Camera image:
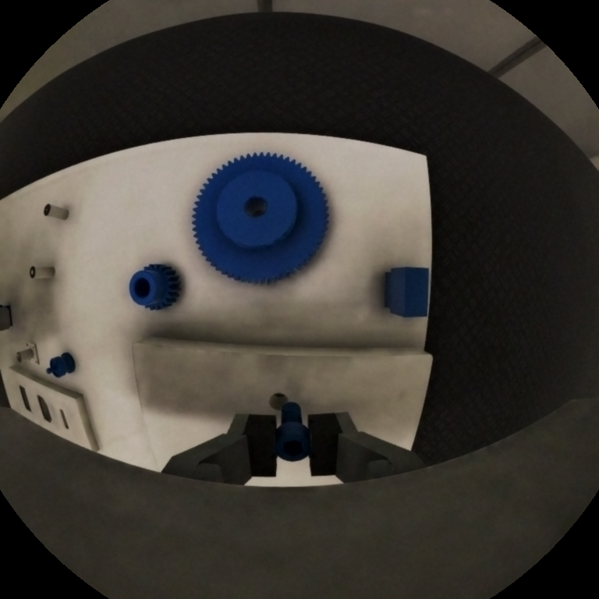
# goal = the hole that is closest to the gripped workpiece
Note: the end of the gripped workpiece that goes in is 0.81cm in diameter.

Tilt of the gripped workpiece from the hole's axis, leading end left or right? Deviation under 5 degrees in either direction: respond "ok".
ok
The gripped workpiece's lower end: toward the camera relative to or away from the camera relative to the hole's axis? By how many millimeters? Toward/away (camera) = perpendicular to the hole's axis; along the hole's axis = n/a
1 mm toward
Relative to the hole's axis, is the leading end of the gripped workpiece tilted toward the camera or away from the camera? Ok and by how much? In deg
1 degree away
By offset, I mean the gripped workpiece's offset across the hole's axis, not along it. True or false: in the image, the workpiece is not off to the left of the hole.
True
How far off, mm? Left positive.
-5 mm
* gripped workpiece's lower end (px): (291, 409)
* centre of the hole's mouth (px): (278, 401)
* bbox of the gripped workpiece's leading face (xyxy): [281, 401, 300, 417]
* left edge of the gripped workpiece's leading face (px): (281, 409)
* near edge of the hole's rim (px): (278, 393)
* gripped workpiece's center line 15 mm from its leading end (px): (292, 428)
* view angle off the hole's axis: 29 degrees
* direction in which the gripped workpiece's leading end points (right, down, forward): [-0.05, -0.06, 1.00]
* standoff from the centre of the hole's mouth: 8 mm
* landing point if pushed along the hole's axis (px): (290, 400)
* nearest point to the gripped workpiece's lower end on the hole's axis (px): (278, 410)
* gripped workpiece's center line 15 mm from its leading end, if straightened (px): (291, 428)
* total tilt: 1 degree
